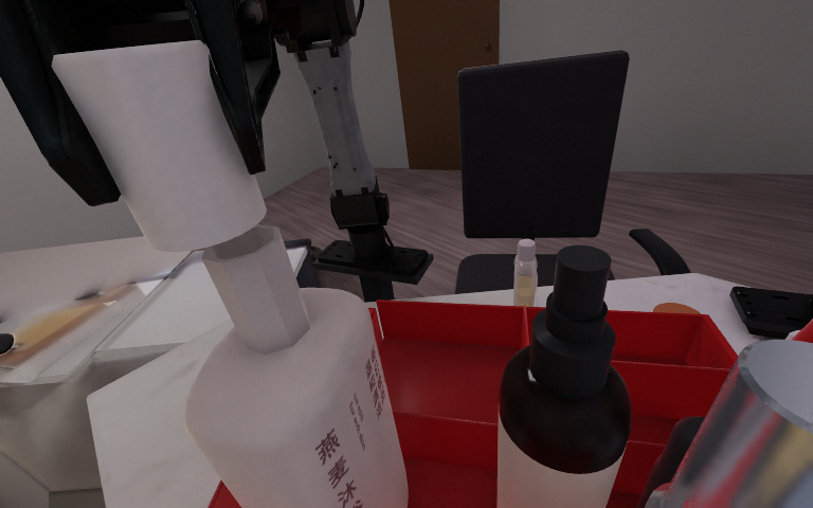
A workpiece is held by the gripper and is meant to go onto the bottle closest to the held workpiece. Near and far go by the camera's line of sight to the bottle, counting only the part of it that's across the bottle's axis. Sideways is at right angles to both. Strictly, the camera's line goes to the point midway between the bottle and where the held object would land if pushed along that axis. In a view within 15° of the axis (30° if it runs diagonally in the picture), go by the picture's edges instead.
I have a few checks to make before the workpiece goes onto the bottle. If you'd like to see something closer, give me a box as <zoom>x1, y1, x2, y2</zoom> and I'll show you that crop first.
<zoom>10, 0, 420, 410</zoom>
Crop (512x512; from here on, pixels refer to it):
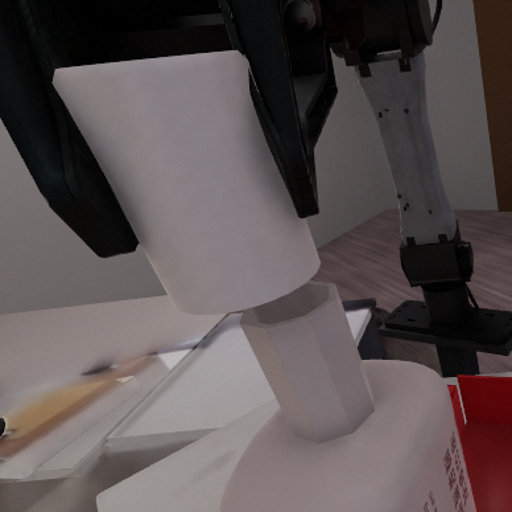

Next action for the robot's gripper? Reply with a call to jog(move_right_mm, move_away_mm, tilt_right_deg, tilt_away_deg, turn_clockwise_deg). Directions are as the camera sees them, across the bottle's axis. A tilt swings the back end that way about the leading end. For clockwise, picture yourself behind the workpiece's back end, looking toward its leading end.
jog(4.9, 5.6, 0, 3, 0)

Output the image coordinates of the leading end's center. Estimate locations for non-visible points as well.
[250, 277]

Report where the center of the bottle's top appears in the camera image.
[289, 302]

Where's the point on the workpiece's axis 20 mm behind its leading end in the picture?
[203, 170]

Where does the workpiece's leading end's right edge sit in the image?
[318, 257]

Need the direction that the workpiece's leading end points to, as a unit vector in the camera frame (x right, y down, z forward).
[0.09, 0.84, 0.54]

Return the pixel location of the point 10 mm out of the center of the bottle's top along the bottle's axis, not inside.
[272, 259]

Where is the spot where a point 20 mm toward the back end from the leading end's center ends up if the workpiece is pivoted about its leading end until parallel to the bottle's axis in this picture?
[201, 170]

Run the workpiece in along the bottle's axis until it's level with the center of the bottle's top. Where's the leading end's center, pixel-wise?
[269, 321]
